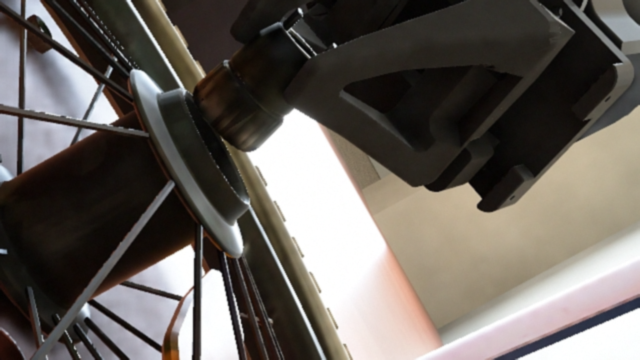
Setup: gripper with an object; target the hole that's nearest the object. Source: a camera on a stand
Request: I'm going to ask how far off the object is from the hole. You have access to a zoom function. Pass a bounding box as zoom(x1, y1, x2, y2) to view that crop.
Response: zoom(70, 0, 370, 300)
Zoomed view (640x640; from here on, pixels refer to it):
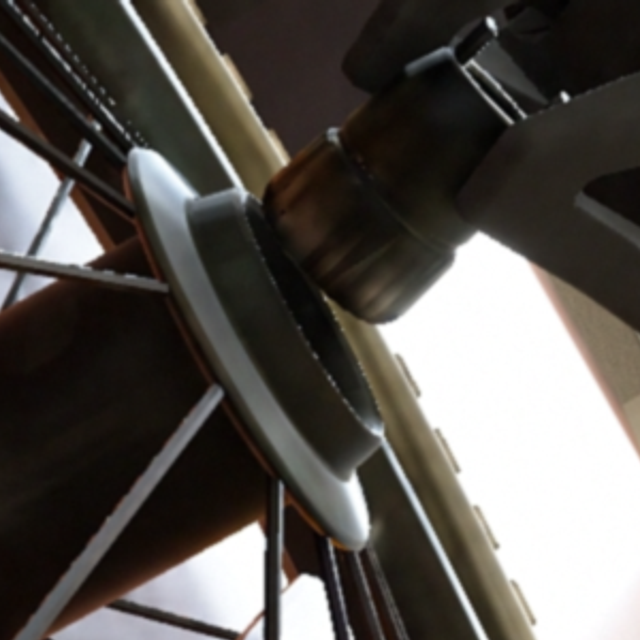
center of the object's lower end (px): (320, 263)
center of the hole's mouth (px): (313, 314)
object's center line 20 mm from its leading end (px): (432, 156)
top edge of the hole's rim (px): (247, 197)
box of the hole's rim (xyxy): [245, 199, 378, 430]
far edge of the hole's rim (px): (327, 305)
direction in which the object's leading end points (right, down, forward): [-0.72, 0.66, 0.21]
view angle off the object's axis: 76°
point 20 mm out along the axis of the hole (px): (447, 239)
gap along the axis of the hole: 5 mm
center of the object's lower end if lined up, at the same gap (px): (345, 296)
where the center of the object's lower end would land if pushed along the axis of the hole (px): (287, 282)
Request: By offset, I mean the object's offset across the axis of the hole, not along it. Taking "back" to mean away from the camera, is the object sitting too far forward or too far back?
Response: too far forward
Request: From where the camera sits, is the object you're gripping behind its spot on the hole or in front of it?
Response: In front
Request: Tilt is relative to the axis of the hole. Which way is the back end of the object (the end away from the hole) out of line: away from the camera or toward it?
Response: Toward it
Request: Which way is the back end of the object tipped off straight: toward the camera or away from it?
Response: The back end is tipped toward the camera.
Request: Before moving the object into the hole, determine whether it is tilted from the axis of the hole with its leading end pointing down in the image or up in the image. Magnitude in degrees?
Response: 14° down
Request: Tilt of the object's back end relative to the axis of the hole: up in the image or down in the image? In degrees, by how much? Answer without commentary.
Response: 14° up
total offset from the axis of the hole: 8 mm
